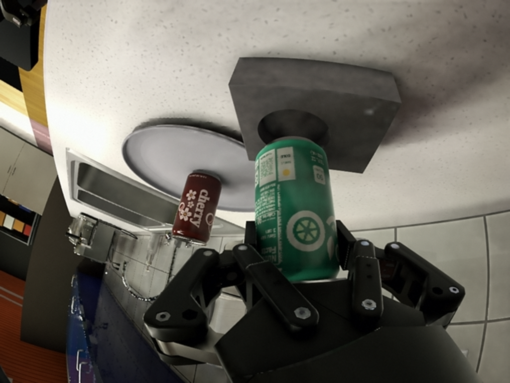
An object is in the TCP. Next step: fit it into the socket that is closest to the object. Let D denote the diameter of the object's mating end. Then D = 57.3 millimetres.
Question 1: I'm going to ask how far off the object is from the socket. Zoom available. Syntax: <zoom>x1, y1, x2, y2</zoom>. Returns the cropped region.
<zoom>190, 60, 440, 310</zoom>
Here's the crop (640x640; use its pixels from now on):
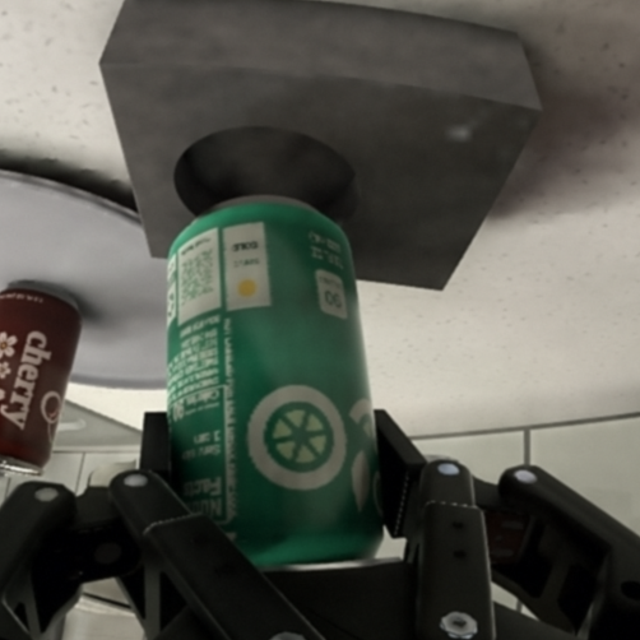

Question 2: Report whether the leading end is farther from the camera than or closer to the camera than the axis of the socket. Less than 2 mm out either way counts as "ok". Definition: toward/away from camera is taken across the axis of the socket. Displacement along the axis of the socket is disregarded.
farther

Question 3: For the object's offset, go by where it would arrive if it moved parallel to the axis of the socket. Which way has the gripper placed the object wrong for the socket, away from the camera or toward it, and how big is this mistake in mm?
Away from the camera, 13.1 mm.

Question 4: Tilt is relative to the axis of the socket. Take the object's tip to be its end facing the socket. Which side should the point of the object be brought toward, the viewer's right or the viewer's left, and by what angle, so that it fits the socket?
The viewer's right, 10°

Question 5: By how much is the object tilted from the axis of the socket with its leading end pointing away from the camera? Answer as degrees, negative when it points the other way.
1

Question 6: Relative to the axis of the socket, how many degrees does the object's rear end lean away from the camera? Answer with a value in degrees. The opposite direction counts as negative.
-1
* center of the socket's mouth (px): (266, 191)
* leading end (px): (257, 238)
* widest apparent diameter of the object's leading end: 146 px
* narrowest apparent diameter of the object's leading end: 82 px
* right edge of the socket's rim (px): (358, 204)
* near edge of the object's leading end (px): (262, 192)
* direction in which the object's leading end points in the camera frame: [0.01, -0.91, 0.41]
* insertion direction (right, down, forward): [0.18, -0.91, 0.38]
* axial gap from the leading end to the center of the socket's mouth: 9.0 mm
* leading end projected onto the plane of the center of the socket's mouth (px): (260, 215)
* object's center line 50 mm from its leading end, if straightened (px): (237, 385)
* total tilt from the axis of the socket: 10°
